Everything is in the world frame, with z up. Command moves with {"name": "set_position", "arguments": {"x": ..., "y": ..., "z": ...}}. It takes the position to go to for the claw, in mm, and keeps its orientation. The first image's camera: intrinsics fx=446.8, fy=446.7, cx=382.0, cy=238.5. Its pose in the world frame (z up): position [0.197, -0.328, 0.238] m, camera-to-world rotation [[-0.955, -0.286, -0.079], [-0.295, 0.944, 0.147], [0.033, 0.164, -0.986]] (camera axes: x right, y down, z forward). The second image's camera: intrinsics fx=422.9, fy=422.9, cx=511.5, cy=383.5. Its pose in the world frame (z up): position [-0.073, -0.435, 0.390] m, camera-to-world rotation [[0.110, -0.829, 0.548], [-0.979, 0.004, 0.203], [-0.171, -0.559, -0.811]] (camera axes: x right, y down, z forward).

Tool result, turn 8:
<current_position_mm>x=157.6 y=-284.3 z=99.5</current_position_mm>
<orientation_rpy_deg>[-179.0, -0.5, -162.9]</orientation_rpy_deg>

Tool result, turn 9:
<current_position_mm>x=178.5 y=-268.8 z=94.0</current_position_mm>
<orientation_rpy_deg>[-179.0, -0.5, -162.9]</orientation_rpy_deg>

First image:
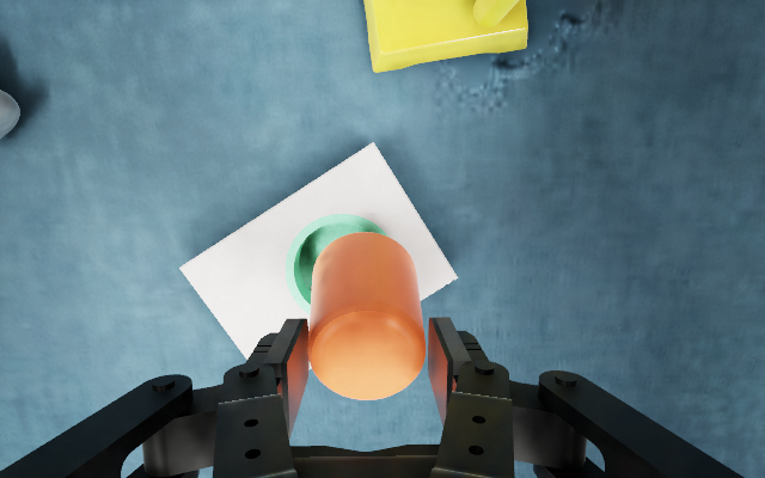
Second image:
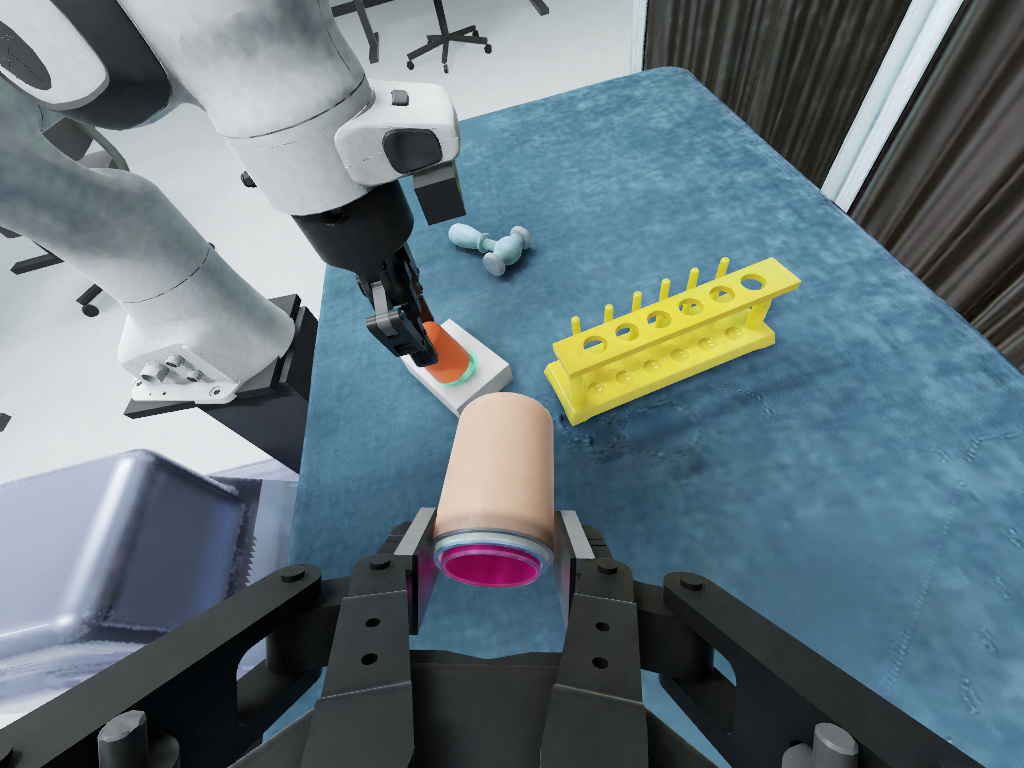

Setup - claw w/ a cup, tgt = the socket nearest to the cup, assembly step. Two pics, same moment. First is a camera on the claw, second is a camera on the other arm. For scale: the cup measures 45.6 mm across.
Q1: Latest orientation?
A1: [-179.0, -0.5, -162.9]

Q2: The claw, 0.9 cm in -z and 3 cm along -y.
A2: {"name": "set_position", "arguments": {"x": 178.5, "y": -298.8, "z": 85.0}}

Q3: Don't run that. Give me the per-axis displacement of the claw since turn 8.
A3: x=20.9 y=15.5 z=-5.5
